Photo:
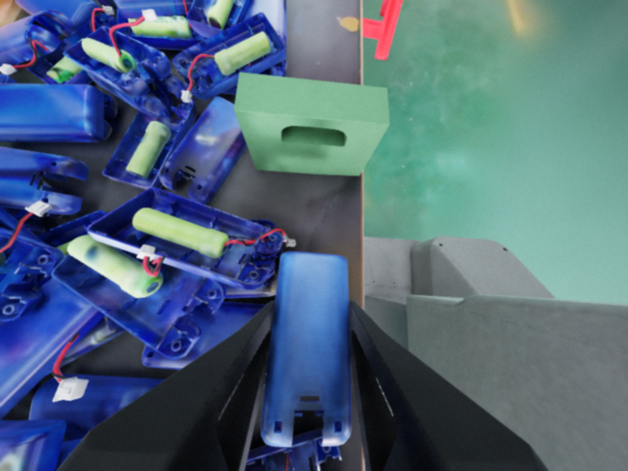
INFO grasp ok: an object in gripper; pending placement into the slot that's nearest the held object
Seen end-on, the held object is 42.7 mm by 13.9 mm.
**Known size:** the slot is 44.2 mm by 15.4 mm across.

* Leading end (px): [314, 254]
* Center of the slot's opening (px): [314, 136]
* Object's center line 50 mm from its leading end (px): [310, 345]
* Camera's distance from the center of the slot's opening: 14.4 cm
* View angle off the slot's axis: 49°
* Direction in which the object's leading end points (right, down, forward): [0.04, -0.91, 0.40]
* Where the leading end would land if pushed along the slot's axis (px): [317, 147]
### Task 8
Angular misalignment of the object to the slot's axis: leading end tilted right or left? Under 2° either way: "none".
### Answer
none
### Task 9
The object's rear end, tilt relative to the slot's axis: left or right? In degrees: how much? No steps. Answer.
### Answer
Left, 1°
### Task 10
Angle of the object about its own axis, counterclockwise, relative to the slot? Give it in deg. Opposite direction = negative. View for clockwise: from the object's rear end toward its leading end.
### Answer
-2
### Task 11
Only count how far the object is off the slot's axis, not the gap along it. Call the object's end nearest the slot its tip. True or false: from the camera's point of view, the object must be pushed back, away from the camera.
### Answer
False
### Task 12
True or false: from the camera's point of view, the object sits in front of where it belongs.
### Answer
False
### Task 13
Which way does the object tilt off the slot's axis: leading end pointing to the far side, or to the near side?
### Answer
Far side
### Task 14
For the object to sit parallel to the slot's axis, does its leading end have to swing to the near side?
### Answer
Yes
